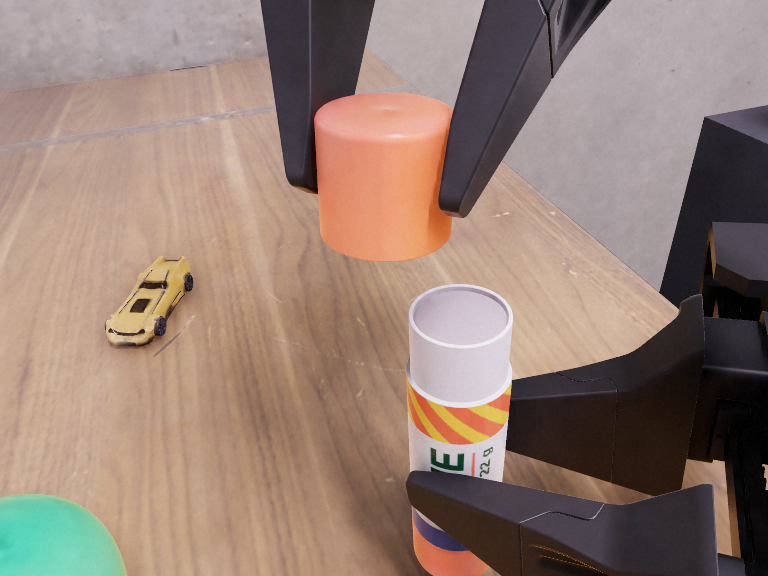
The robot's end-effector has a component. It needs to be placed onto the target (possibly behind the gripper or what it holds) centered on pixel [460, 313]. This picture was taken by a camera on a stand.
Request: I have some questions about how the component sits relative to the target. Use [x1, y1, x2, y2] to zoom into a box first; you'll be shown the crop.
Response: [240, 20, 630, 410]
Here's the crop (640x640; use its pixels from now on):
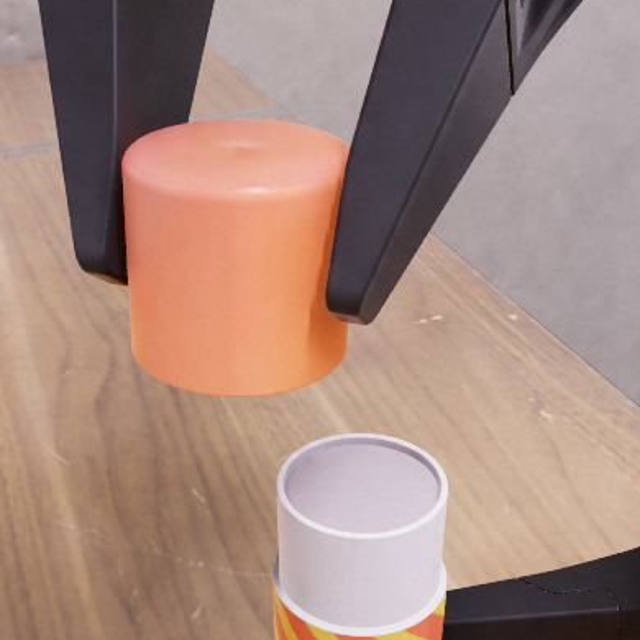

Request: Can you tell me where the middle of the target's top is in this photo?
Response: [361, 481]

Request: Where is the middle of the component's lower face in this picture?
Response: [239, 342]

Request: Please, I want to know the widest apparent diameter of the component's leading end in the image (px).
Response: 214 px

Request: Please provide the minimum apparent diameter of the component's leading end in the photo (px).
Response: 101 px

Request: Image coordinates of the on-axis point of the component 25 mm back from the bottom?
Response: [239, 147]

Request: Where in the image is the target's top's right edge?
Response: [448, 479]

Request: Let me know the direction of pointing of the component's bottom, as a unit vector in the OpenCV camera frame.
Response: [0.00, 0.84, 0.55]

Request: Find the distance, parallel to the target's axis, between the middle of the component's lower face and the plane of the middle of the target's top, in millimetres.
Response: 25.5 mm

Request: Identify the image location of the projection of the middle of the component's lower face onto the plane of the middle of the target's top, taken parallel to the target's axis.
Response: [248, 498]

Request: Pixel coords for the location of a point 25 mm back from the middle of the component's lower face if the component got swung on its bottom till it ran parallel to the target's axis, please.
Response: [227, 150]

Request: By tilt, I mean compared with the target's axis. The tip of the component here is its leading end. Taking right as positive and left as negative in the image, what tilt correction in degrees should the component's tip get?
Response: 3°

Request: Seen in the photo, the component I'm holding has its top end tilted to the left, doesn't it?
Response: No

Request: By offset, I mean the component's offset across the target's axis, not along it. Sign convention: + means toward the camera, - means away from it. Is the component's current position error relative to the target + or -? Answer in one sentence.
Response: The error is +.

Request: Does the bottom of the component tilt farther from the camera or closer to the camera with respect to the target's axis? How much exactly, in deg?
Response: closer, 2°
